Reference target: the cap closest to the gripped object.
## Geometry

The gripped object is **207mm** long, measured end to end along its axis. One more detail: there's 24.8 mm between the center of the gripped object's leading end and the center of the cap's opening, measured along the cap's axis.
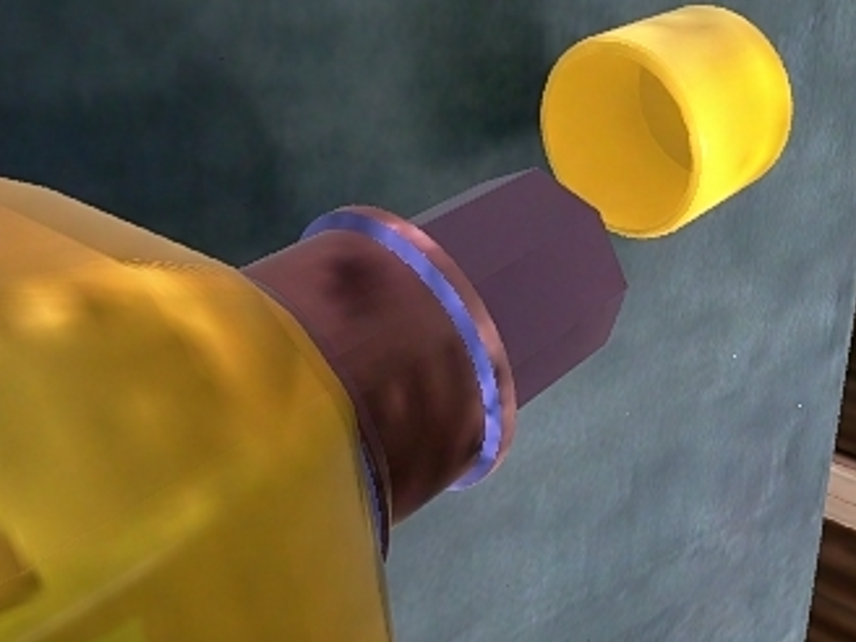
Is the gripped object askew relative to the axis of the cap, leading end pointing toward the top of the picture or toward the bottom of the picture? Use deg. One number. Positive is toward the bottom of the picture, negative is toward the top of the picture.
-1.2
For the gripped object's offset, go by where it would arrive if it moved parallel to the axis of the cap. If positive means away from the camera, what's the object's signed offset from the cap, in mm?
-4 mm
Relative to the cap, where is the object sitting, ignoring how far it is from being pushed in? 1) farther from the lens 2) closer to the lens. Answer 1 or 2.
2
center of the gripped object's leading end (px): (546, 261)
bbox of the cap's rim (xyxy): [547, 52, 691, 228]
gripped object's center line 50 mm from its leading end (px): (171, 482)
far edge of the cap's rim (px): (559, 173)
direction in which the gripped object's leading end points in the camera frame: [0.64, -0.38, 0.67]
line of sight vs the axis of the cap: 42.8°
